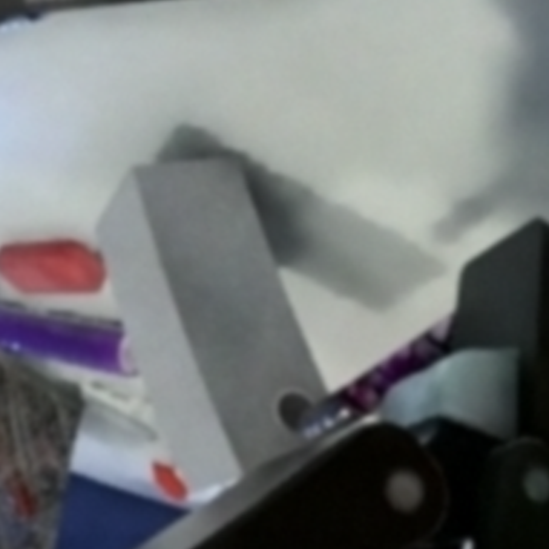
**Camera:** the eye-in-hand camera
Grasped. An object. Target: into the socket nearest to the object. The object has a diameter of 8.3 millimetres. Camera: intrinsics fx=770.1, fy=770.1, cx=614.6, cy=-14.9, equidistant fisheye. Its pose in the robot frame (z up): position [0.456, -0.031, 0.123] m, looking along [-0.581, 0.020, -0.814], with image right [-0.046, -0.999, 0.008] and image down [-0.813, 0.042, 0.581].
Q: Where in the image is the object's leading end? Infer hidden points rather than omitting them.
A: (313, 427)

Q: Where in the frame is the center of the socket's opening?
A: (296, 411)

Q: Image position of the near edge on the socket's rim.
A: (279, 418)

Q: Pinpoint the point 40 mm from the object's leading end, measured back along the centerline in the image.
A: (410, 365)

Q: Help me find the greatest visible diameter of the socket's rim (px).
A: 42 px

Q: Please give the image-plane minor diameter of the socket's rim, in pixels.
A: 35 px

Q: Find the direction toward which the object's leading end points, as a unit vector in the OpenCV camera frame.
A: [-0.70, 0.65, 0.29]

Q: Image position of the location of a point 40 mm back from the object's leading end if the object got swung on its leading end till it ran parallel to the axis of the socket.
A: (404, 387)

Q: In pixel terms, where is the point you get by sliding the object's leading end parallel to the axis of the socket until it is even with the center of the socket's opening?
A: (301, 432)

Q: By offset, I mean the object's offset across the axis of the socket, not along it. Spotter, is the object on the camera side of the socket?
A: Yes

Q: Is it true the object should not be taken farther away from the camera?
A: No

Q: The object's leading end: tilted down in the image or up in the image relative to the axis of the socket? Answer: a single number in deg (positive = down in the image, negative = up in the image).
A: 5

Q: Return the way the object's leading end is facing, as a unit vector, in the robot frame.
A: [-0.66, 0.74, 0.13]

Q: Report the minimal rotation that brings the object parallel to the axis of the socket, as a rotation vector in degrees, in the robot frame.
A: [-6, -5, 1]

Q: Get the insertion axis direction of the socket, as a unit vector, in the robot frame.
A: [-0.68, 0.73, 0.00]

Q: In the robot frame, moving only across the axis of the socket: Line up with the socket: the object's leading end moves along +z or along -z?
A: -z

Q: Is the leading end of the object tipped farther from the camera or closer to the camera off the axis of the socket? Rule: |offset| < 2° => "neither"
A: closer

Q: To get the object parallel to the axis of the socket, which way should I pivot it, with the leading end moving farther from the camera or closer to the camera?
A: farther
